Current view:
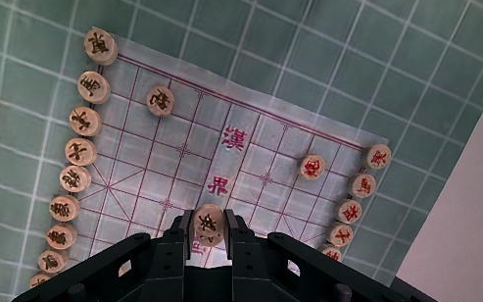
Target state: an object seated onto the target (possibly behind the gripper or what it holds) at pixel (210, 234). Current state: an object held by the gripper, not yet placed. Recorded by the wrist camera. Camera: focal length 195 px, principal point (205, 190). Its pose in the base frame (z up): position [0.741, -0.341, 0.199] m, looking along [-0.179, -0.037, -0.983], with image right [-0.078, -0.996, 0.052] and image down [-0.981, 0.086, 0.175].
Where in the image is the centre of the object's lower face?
(208, 217)
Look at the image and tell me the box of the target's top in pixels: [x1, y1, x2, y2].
[196, 220, 225, 247]
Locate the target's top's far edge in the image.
(213, 247)
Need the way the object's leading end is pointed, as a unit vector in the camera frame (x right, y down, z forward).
[0.01, -0.24, 0.97]
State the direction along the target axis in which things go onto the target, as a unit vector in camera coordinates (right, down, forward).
[-0.05, -0.18, 0.98]
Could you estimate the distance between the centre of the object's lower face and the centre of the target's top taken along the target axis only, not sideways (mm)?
4.1 mm
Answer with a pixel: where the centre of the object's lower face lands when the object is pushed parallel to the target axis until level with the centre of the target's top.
(208, 216)
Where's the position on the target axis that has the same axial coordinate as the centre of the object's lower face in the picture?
(211, 235)
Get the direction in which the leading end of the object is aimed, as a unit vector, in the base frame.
[0.07, -0.07, -1.00]
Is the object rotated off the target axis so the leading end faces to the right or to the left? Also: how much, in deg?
Right, 4 deg
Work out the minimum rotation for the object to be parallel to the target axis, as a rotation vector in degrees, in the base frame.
[4, 4, 0]
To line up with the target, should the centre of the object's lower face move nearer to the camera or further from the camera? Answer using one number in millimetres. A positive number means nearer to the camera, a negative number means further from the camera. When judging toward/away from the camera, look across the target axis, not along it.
-15.8
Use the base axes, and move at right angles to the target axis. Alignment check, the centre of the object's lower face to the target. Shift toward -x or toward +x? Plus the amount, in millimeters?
-x, 15.8 mm
